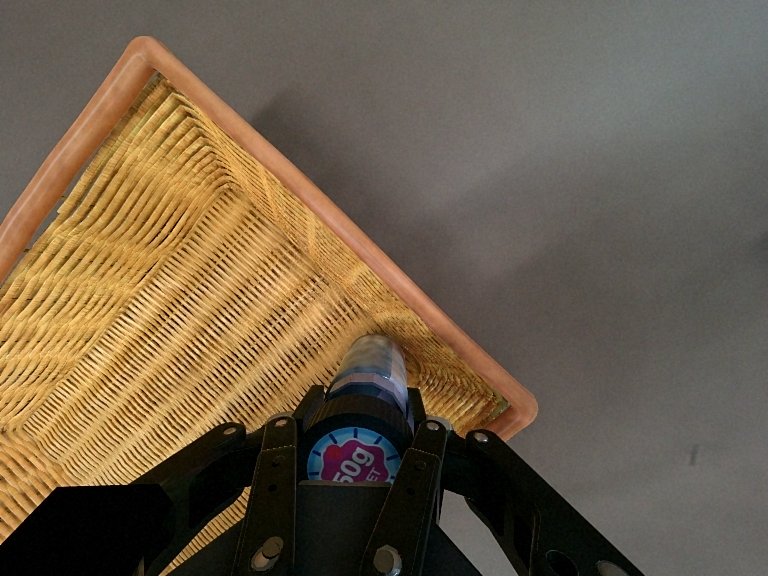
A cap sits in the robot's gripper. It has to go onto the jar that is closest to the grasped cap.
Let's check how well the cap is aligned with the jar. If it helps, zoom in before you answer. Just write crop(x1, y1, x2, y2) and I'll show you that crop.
crop(280, 330, 470, 520)
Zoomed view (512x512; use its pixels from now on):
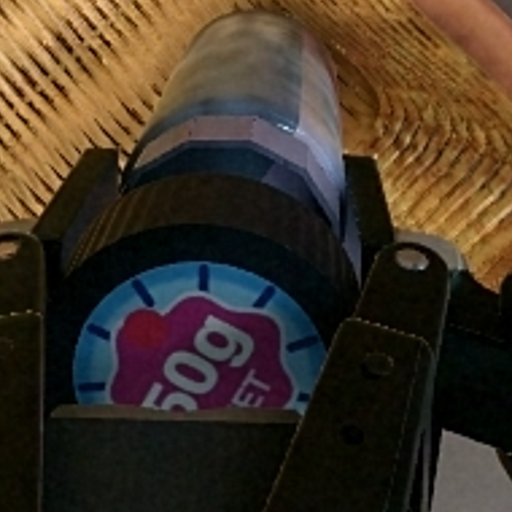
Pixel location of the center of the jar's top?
(223, 250)
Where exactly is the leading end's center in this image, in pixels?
(211, 310)
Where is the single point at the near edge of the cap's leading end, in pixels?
(240, 174)
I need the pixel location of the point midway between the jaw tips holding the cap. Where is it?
(234, 193)
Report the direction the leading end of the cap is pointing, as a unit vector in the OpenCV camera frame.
[0.02, -0.14, 0.99]
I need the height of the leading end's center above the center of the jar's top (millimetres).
12.2
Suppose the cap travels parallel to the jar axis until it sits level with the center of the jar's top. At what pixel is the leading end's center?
(221, 262)
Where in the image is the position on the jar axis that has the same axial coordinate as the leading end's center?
(213, 297)
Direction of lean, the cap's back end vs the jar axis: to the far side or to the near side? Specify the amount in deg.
0.8° to the far side
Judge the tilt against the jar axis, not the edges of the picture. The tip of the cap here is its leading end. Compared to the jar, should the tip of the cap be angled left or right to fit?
Right.
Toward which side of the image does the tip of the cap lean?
Left
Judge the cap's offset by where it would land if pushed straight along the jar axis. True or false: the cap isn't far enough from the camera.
False
